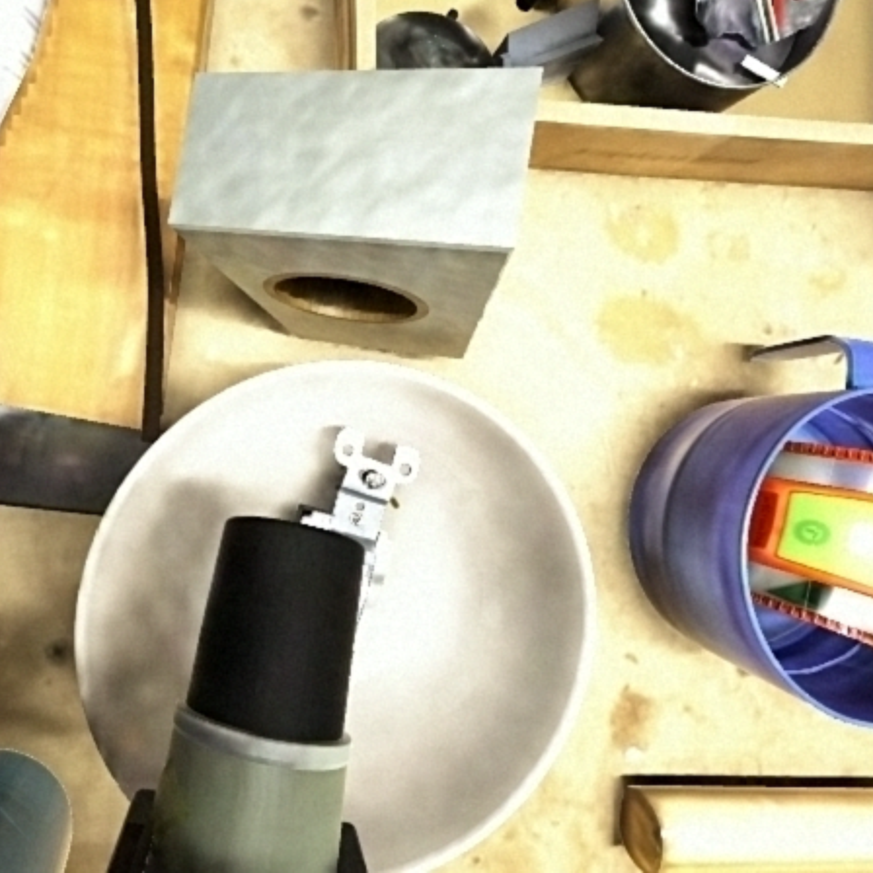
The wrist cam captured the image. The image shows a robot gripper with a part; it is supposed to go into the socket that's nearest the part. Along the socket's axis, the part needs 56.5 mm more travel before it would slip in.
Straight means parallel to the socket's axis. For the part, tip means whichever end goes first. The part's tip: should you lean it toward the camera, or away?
toward

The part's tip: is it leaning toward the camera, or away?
away

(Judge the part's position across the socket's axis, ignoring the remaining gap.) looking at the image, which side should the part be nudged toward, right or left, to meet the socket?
right

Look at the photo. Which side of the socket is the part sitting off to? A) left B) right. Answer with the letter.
A
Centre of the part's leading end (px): [295, 529]
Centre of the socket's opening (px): [344, 301]
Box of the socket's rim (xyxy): [273, 276, 417, 320]
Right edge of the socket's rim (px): [417, 313]
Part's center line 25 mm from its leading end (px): [275, 643]
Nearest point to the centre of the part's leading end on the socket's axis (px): [305, 531]
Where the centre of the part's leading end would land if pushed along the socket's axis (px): [335, 299]
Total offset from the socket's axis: 2.3 mm
